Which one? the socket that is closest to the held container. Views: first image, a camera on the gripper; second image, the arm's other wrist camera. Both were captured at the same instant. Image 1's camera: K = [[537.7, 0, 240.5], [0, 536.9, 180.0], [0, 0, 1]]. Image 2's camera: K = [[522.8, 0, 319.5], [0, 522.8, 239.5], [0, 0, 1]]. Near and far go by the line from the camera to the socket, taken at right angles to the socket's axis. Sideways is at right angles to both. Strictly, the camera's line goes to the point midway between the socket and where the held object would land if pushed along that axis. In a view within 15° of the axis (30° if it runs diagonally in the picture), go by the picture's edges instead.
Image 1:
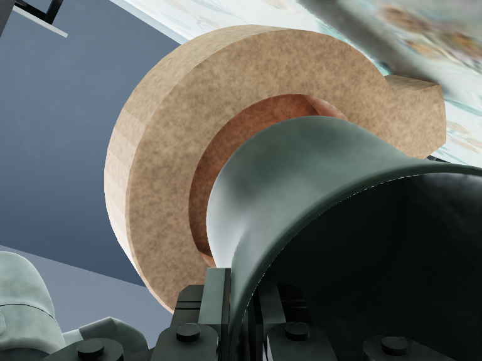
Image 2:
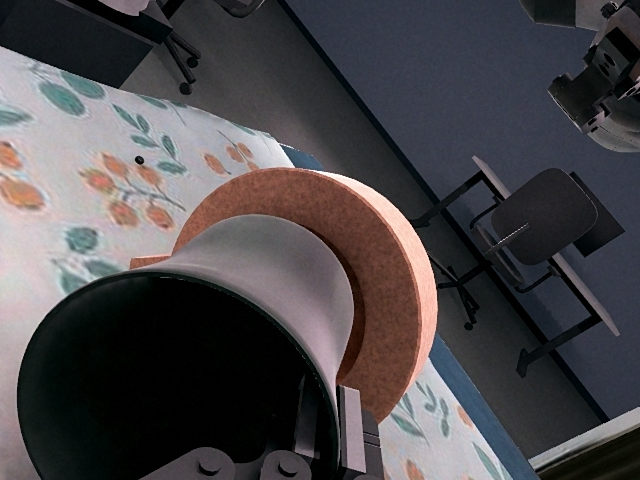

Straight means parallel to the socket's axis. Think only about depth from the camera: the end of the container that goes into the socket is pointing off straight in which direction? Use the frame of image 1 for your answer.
Away from the camera

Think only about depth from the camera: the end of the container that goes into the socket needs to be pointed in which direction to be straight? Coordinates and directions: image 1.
Toward the camera

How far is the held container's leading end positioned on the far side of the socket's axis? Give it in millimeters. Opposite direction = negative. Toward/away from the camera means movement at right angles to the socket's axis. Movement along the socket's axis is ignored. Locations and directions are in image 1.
5.5

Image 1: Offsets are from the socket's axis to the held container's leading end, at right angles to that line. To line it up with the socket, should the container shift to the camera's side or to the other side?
the camera's side
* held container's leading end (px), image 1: (307, 216)
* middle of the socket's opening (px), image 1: (283, 195)
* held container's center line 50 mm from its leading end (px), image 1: (350, 268)
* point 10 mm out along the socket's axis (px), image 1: (296, 203)
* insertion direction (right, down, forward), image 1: [-0.44, -0.30, 0.84]
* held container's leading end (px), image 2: (261, 304)
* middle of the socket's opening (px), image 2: (279, 311)
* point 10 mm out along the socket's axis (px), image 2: (268, 315)
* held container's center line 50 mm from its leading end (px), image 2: (225, 355)
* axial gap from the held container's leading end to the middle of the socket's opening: 13.9 mm
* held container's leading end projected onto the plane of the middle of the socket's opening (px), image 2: (276, 299)
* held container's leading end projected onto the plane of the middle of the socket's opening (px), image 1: (289, 204)

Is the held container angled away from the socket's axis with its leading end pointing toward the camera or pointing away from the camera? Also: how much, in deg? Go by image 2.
away, 10°

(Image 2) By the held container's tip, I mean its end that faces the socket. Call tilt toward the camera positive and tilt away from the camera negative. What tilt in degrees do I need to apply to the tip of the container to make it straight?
+10°

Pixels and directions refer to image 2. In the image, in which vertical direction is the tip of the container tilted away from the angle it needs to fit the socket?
Up

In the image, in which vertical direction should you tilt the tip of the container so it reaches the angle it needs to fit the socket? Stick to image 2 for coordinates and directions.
Down
